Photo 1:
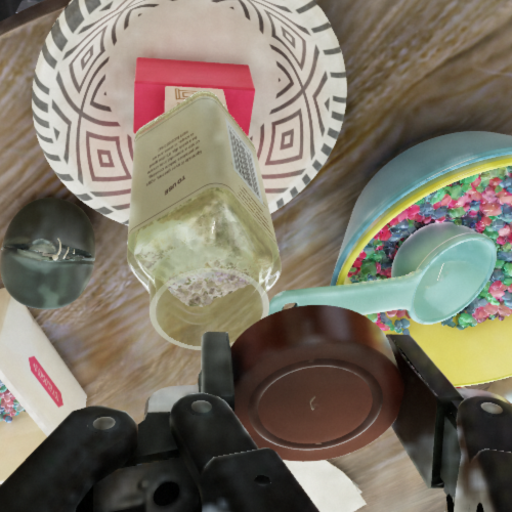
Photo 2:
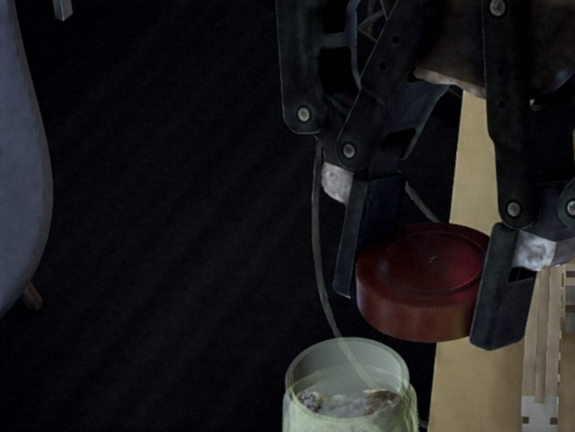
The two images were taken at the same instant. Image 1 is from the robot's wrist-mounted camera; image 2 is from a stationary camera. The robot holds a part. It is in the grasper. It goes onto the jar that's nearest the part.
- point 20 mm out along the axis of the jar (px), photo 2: [343, 330]
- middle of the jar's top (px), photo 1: [209, 311]
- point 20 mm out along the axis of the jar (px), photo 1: [214, 362]
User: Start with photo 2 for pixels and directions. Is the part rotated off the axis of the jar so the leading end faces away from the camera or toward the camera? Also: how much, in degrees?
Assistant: toward, 6°
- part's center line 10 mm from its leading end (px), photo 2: [431, 270]
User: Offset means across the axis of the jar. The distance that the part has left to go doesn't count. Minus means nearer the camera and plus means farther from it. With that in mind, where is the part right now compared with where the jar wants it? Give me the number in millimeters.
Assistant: -2.6 mm
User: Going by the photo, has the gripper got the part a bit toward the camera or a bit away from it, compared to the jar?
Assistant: A bit toward the camera, 2.6 mm.
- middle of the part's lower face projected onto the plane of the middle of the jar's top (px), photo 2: [435, 381]
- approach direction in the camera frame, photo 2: [0.06, 0.77, 0.63]
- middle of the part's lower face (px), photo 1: [307, 368]
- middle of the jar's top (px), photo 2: [346, 379]
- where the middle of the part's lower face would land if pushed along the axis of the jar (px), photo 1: [286, 278]
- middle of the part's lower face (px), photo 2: [432, 297]
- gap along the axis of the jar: 34.0 mm
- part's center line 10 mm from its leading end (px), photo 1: [313, 399]
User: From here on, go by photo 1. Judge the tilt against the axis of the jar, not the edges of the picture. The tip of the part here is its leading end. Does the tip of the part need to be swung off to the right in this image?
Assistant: No.
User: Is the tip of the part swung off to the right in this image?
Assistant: Yes.
